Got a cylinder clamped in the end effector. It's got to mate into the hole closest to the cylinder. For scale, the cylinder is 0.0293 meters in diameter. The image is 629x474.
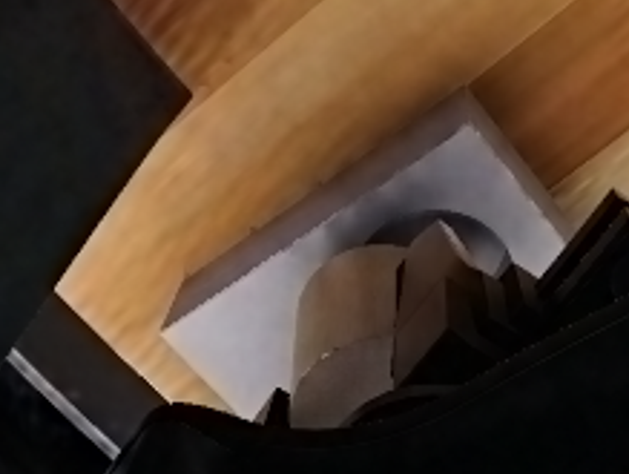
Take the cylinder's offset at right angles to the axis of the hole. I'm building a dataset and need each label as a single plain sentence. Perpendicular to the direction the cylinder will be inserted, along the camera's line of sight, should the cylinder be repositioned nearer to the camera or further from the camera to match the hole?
It should be repositioned nearer to the camera.
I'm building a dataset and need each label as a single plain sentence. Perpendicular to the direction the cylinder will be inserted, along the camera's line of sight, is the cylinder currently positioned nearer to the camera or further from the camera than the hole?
It is positioned further from the camera.
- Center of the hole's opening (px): x=434, y=282
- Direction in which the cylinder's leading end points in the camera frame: [-0.06, -0.24, 0.97]
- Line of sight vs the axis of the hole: 29°
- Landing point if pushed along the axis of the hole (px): x=382, y=289
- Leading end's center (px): x=379, y=317
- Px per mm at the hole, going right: 5.4
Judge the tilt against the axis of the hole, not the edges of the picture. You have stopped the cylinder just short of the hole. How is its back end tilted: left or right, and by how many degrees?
Right, 5°
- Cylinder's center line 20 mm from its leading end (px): x=384, y=380
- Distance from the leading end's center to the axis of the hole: 10 mm
